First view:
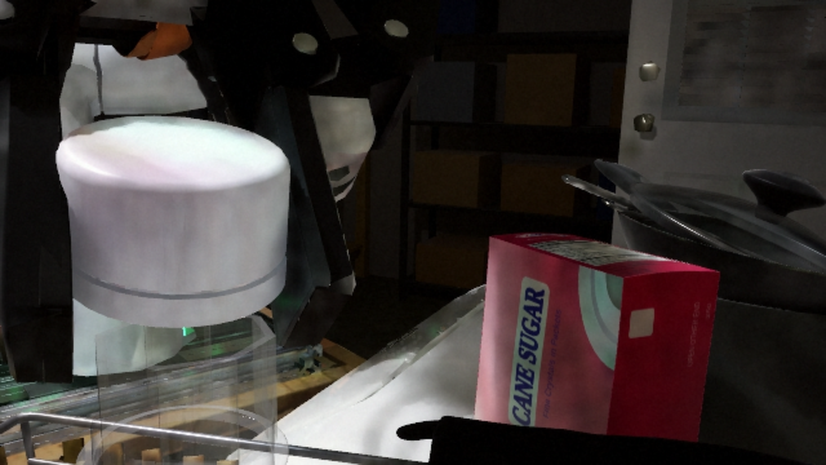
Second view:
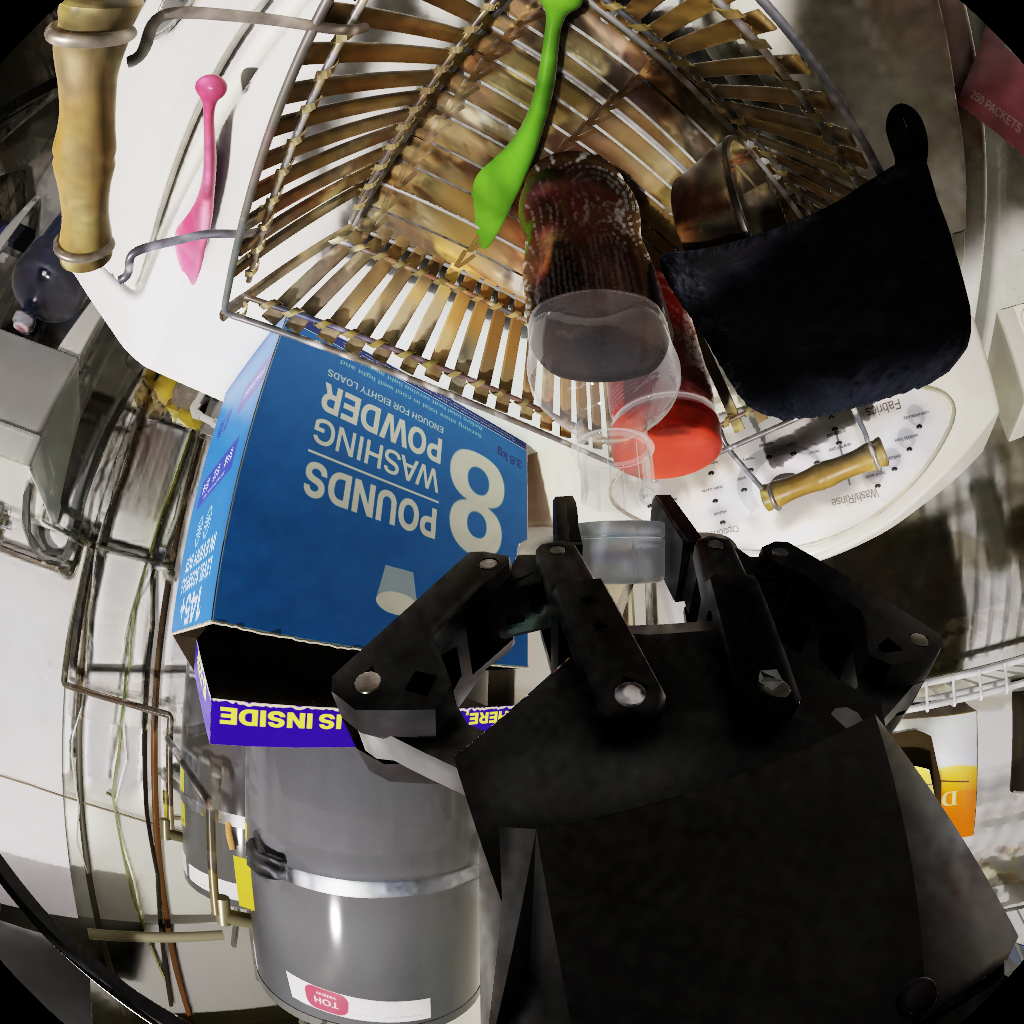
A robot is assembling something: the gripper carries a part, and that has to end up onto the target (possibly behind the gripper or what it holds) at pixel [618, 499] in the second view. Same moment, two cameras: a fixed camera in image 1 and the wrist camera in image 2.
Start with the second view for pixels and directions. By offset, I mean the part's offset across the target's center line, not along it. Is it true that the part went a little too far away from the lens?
No
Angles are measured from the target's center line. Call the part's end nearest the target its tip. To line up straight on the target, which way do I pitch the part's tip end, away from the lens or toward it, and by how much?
Away from the lens, 16°
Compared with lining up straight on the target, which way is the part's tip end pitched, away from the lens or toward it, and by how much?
Toward the lens, 16°
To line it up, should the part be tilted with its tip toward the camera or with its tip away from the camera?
Tilt it 16° with its tip away from the camera.
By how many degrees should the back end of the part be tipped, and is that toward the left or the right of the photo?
2°, toward the right.
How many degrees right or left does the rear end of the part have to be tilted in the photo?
2° right.
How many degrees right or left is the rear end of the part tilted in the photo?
2° left.
